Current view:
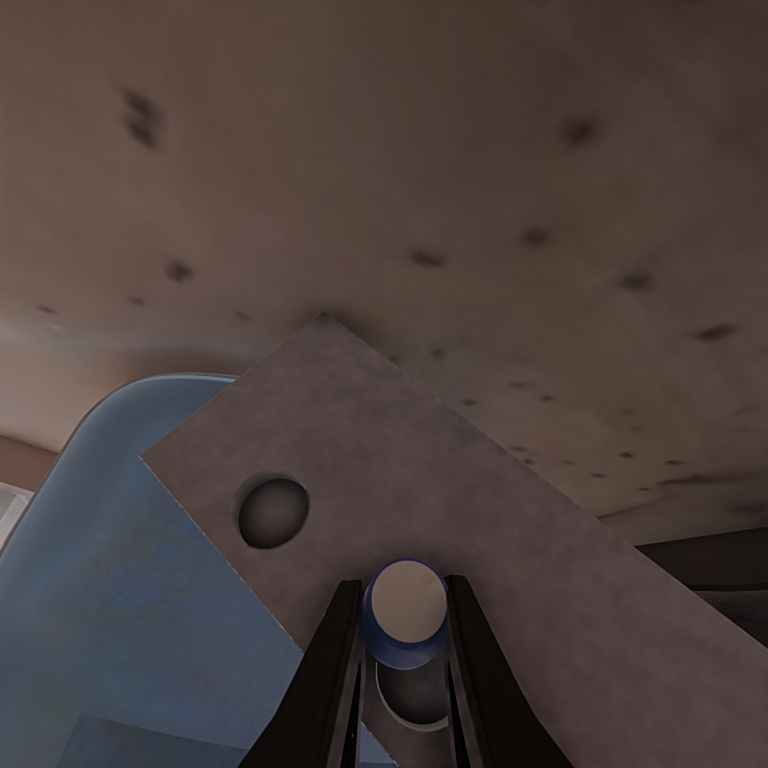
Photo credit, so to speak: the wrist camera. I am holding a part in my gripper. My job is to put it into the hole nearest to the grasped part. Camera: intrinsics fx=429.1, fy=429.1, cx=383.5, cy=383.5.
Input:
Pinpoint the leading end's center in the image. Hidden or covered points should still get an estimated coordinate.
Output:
(402, 617)
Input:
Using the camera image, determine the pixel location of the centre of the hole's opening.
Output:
(423, 671)
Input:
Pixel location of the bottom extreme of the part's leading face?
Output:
(404, 669)
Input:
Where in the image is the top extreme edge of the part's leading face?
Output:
(400, 572)
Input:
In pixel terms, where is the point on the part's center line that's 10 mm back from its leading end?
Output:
(406, 606)
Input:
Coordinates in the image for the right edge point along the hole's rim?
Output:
(471, 671)
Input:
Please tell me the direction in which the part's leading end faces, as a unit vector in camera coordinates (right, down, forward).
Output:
[-0.05, 0.65, 0.76]
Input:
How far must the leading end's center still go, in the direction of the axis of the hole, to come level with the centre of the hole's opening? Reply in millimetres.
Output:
Hard to tell when looking along the axis: probably 14 to 28 mm. A look from the side would settle it.
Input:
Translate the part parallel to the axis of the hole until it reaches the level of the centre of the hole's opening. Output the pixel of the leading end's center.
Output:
(400, 620)
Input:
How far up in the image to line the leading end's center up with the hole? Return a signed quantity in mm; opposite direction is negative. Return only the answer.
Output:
-11.0
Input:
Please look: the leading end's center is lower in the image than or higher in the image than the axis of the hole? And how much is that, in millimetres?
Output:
11.0 mm higher
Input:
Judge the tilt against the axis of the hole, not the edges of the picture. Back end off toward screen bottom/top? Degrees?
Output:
Toward screen top, 10°
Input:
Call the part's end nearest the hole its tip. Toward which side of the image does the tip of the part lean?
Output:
Left
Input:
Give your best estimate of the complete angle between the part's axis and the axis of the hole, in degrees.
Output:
11
